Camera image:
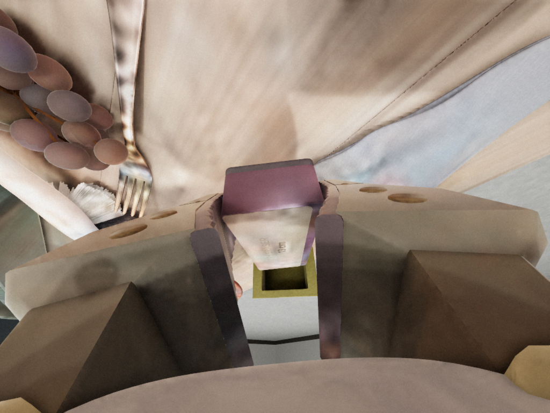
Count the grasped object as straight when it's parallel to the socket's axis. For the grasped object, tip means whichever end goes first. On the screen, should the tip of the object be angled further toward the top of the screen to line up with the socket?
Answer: Yes
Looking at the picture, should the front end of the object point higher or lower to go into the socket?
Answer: higher
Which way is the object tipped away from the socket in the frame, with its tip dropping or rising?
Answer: dropping
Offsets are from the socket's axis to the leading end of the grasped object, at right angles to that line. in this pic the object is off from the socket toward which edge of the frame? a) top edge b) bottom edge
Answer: a
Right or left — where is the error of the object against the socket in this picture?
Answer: Left
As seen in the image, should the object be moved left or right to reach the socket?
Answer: Right
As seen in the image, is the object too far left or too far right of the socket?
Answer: Too far left
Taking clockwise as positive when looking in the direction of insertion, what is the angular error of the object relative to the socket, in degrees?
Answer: -3°
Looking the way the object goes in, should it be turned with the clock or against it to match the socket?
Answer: With it
